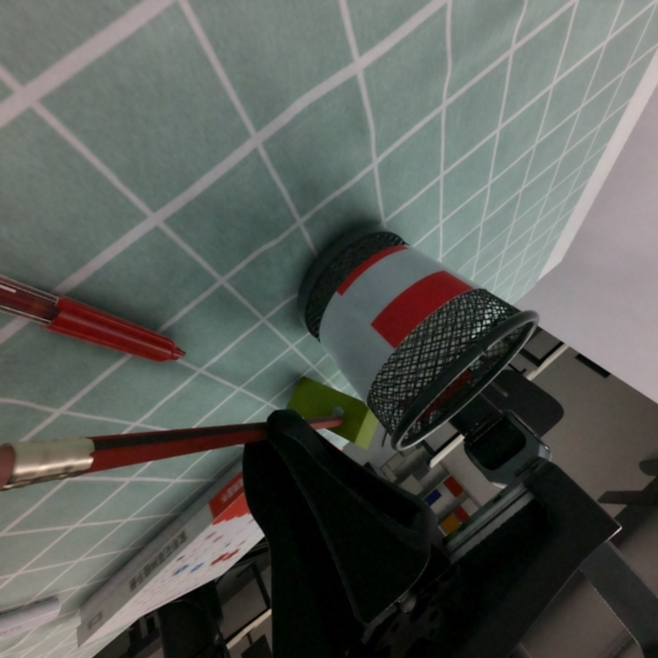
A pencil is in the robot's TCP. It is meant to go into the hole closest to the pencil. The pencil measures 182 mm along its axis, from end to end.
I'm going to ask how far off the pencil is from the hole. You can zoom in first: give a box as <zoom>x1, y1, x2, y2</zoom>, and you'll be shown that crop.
<zoom>290, 360, 390, 460</zoom>
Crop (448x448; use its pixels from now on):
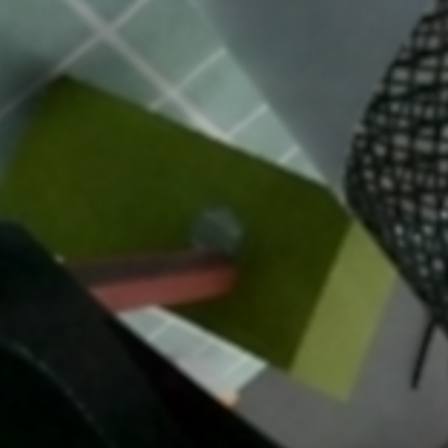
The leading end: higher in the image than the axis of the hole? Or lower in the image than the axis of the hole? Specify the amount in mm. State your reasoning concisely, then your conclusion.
Leading end at (214, 271), hole at (215, 234)
Gap along the axis ≈ 3.5 mm
Pushed straight in, it lands at (220, 275)
Its miss has a component of 41.4 px down in the image
Scale that way ≈ 6.2 px/mm
Offset = 41.4 / 6.2 = 6.7 mm
=> Lower, 6.7 mm
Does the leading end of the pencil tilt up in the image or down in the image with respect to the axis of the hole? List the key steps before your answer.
Leading end at (214, 271)
30 mm back along its center line: (146, 280)
If it were straight, that would be at (154, 233)
The difference has a component of 45.7 px down in the image
At about 7.26 px/mm, that's 45.7 / 7.26 = 6.3 mm
Its tail end leans asin(6.3 / 30) = 12° that way, so its leading end points up in the image
=> Up
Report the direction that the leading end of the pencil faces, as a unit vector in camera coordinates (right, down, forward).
[0.35, 0.25, 0.90]
